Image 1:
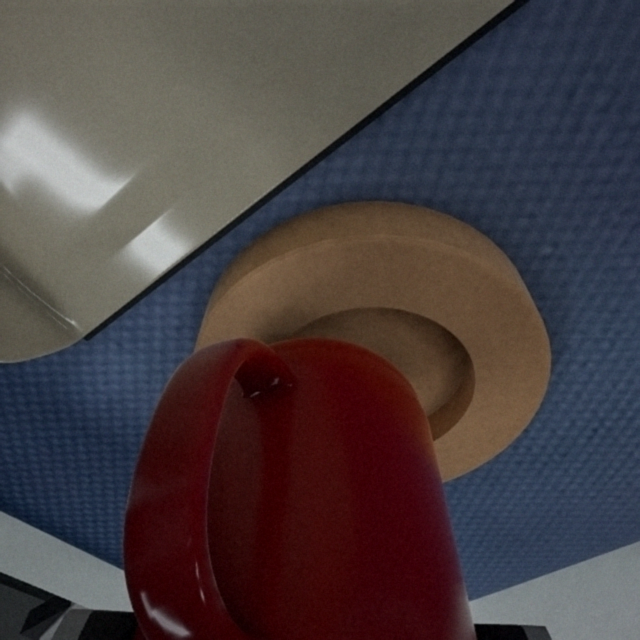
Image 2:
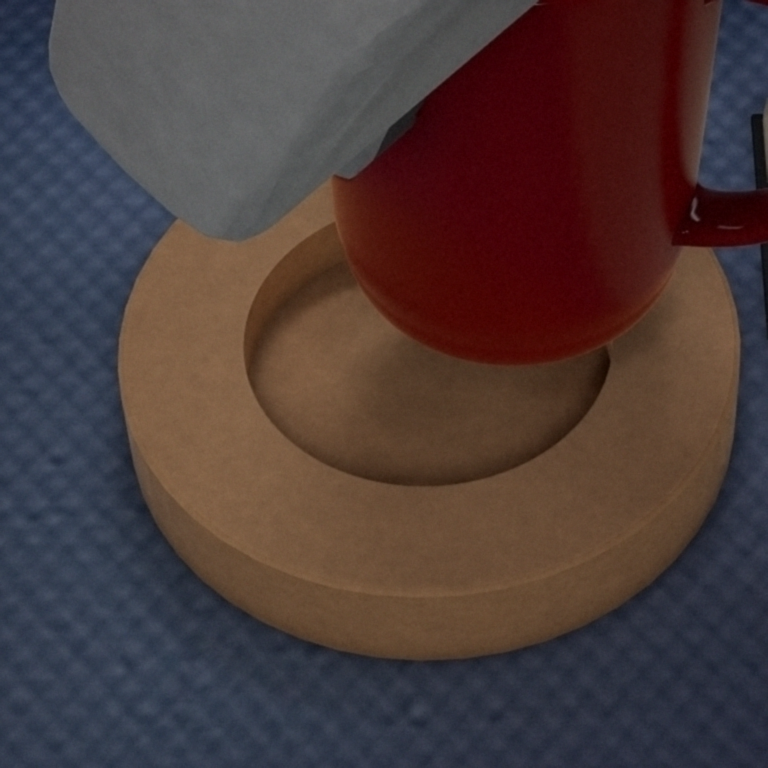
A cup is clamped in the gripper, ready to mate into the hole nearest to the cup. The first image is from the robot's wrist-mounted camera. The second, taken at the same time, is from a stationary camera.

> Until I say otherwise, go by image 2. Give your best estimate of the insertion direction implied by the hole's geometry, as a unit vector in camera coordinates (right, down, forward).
[0.04, 0.62, 0.78]
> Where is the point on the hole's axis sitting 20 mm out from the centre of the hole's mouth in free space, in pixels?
(424, 268)
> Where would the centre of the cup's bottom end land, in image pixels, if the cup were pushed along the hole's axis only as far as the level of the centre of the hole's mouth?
(512, 299)
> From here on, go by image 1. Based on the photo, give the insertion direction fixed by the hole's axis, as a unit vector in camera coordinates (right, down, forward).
[0.02, -0.61, 0.79]
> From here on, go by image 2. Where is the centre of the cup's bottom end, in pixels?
(511, 239)
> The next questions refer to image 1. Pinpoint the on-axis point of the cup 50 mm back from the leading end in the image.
(309, 576)
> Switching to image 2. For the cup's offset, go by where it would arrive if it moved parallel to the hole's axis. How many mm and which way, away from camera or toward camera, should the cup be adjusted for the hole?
8.8 mm toward the camera.
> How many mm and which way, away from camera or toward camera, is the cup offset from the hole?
8.8 mm away from the camera.
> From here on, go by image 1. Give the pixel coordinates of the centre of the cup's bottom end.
(315, 415)
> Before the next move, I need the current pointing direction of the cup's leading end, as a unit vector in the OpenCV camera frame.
[0.02, -0.59, 0.81]
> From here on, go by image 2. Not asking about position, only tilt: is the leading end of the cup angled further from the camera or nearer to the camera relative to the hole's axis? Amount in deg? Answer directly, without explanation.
further, 1 degree
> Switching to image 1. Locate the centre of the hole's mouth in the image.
(368, 391)
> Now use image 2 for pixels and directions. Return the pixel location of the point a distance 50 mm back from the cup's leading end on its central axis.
(516, 49)
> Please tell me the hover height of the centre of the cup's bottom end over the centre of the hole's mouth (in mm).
17.2 mm
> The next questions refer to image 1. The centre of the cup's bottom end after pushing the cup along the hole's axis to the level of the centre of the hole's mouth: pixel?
(317, 376)
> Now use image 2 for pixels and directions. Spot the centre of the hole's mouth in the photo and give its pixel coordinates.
(427, 337)
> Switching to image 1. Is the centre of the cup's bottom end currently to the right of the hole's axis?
no
